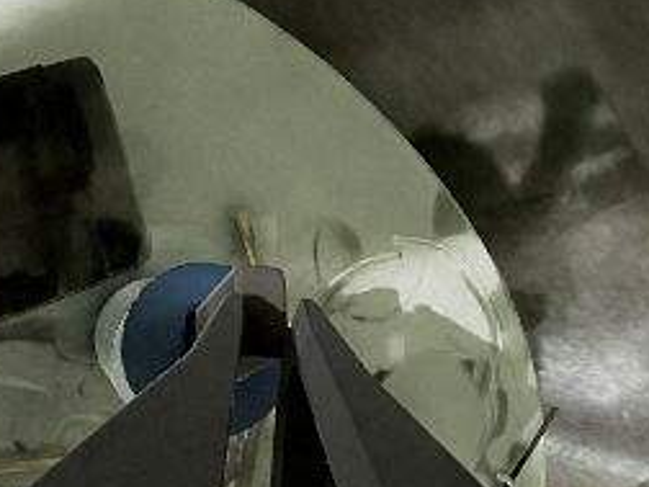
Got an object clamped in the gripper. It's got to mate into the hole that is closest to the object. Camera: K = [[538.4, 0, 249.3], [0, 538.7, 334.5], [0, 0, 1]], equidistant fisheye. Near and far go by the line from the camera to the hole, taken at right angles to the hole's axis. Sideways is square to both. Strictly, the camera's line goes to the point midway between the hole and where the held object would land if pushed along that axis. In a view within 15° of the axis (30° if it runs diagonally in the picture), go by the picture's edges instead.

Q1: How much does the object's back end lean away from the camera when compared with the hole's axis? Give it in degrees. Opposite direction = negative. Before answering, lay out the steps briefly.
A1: If it were straight, the object would be seen about 18° from end-on
It's seen about 22° from end-on
Its back end leans 22 - 18 = 4° away from the camera, so its leading end points toward the camera
Answer: 4
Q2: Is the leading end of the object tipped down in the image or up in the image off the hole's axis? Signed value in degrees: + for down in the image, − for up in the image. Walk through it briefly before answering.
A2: Leading end at (215, 345)
30 mm back along its center line: (253, 316)
If it were straight, that would be at (251, 329)
The difference has a component of 10.9 px up in the image
At about 4.24 px/mm, that's 10.9 / 4.24 = 2.6 mm
Its back end leans asin(2.6 / 30) = 5° that way, so its leading end points down in the image
Answer: 5
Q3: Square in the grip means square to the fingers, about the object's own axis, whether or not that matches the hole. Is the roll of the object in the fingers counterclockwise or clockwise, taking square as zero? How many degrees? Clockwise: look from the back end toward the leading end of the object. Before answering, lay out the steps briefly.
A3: Across its leading end, its midline runs from (215, 309) to (216, 383)
Square in the fingers, that would run from (222, 310) to (209, 382)
So it's rolled about 11° counterclockwise
Answer: 11° counterclockwise
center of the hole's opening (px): (210, 348)
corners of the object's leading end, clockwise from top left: (194, 307), (236, 311), (238, 384), (194, 382)
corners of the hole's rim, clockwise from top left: (188, 300), (243, 310), (233, 397), (176, 388)
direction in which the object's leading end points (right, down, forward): [-0.35, 0.25, 0.90]
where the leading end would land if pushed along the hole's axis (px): (211, 347)
